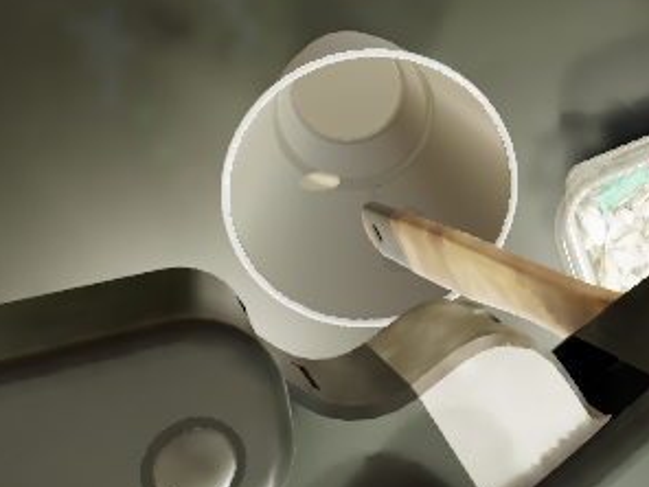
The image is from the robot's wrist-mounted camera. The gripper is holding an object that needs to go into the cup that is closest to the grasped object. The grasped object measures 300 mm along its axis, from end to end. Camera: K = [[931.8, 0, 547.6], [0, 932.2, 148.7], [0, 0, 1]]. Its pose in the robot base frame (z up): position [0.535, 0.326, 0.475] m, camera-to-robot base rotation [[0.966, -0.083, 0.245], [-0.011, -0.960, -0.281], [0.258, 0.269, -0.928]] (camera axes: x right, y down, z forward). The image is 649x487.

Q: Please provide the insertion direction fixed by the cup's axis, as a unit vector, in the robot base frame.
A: [0.00, 0.00, -1.00]
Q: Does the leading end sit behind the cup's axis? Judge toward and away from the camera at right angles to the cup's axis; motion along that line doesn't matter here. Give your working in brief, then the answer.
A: Leading end at (375, 228), cup at (375, 194)
Gap along the axis ≈ 19.8 mm
Pushed straight in, it lands at (370, 208)
Its miss has a component of 12.1 px away from the viewer
Scale that way ≈ 2.82 px/mm
Offset = 12.1 / 2.82 = 4.3 mm
=> Yes
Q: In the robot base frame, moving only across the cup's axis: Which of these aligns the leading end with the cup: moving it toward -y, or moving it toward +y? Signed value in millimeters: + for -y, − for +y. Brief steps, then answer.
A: Move to the right ≈ 2.9 mm, along [0.98, 0.17, 0.00]
Move away from the viewer ≈ -4.3 mm, along [0.17, -0.98, 0.00]
y: 2.9 × 0.17 + -4.3 × -0.98 = 4.7 mm
=> -4.7
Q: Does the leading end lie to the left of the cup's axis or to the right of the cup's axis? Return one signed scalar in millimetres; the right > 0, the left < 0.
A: -2.9
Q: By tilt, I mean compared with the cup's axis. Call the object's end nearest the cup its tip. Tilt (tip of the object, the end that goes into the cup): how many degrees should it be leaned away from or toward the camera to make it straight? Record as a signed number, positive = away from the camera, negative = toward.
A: -12°
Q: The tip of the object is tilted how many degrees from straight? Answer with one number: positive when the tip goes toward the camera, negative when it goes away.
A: -12°
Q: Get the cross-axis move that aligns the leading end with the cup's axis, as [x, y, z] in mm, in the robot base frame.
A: [2.1, 4.7, 0.0]
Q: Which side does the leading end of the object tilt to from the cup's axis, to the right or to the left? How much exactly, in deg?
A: Left, 11°
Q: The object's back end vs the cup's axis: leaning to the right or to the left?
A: Right
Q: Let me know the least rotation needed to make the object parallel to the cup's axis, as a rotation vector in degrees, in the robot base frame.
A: [13, -9, 0]
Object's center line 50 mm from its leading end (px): (417, 248)
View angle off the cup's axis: 19°
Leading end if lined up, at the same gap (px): (381, 213)
